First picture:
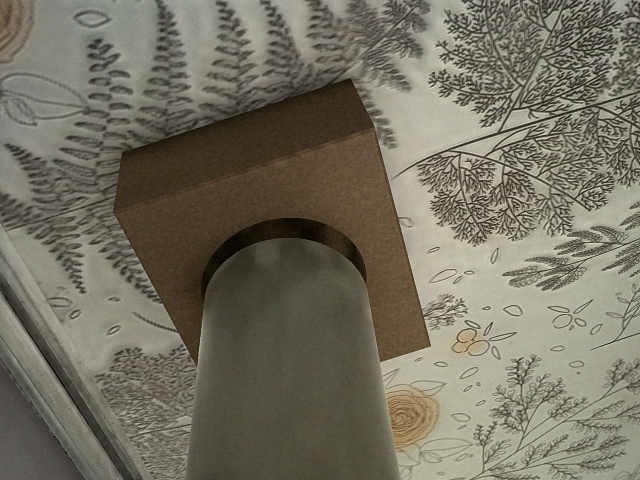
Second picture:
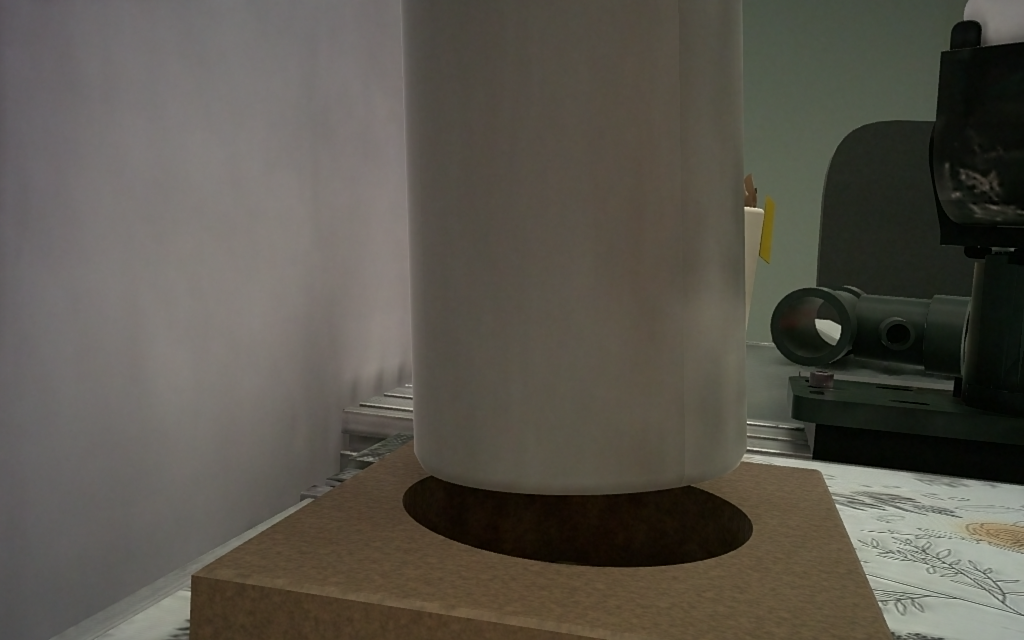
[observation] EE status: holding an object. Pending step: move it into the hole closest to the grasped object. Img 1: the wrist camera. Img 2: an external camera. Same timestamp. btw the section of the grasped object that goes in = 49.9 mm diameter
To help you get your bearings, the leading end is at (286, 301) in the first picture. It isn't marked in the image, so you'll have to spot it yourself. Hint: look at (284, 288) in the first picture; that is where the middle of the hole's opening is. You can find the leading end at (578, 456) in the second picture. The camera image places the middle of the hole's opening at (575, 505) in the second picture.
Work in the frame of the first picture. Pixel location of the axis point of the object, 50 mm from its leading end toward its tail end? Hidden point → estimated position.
(291, 429)

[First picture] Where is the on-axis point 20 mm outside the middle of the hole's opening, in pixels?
(292, 329)

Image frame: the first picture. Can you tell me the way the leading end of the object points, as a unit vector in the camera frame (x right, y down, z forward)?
[-0.06, -0.57, 0.82]

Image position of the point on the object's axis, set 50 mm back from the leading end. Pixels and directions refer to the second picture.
(571, 126)

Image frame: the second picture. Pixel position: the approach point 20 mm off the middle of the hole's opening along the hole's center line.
(584, 376)

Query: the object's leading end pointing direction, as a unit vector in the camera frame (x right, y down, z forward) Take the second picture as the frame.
[0.03, 1.00, 0.06]

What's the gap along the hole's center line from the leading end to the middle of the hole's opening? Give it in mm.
7 mm

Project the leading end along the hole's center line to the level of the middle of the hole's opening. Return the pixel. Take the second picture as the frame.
(575, 504)

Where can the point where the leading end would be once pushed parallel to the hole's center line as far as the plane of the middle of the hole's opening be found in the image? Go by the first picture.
(284, 286)

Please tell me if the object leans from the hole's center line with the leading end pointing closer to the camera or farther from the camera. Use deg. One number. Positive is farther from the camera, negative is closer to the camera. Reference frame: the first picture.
0

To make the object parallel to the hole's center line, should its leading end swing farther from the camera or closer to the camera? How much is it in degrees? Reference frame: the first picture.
0°

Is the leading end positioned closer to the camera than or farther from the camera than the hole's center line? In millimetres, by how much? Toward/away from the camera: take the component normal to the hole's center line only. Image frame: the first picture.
closer, 1 mm

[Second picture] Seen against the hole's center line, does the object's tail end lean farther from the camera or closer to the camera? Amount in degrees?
farther, 1°
